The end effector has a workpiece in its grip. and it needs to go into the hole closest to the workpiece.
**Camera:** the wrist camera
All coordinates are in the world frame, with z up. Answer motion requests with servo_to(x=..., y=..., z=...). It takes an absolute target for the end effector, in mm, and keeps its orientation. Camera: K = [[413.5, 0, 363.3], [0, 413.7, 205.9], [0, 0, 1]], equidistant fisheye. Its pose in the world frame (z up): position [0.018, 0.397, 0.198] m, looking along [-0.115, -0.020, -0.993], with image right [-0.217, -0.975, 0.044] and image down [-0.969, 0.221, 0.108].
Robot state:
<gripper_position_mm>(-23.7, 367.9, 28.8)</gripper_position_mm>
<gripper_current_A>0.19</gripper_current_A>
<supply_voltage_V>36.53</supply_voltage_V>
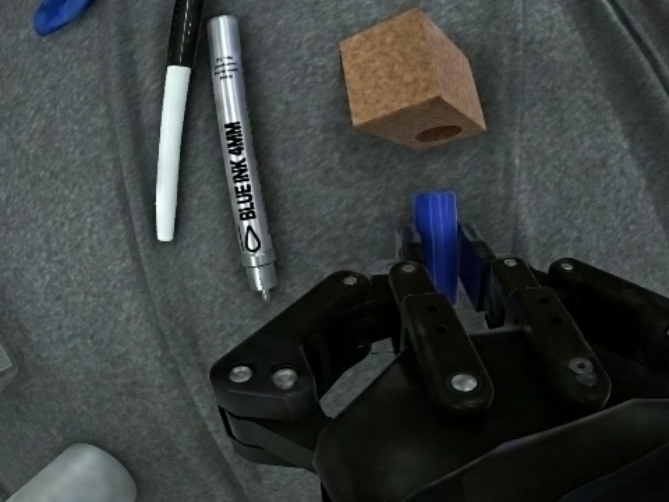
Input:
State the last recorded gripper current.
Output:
0.19 A
